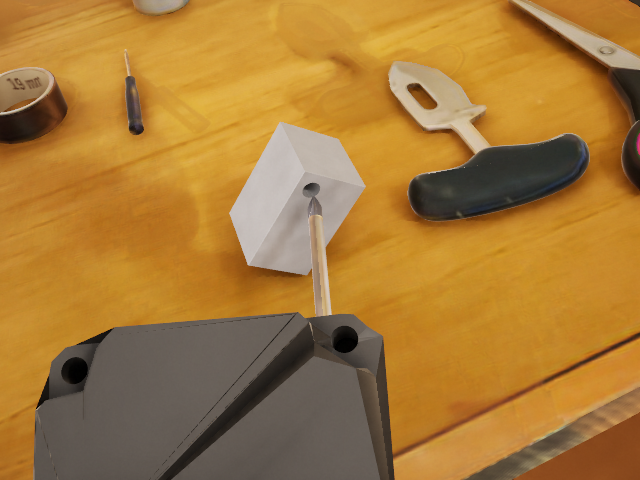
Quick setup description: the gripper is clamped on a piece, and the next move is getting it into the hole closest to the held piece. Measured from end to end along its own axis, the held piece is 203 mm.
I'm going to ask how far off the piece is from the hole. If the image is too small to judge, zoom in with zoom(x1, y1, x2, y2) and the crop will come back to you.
zoom(280, 160, 380, 260)
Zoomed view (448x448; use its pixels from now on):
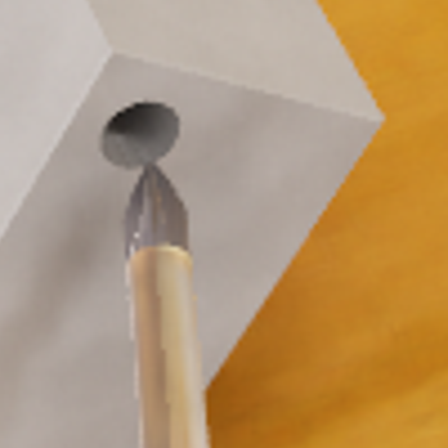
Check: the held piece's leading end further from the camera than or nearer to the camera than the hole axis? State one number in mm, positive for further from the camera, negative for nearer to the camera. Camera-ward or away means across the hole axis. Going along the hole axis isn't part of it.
0
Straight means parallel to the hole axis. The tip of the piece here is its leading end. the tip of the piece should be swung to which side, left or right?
left
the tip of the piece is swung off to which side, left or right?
right
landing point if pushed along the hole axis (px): (137,137)
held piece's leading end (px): (150,164)
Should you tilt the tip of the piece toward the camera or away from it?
away
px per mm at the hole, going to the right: 12.8
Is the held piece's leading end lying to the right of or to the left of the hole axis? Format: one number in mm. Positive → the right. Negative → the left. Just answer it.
0
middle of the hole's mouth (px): (140,135)
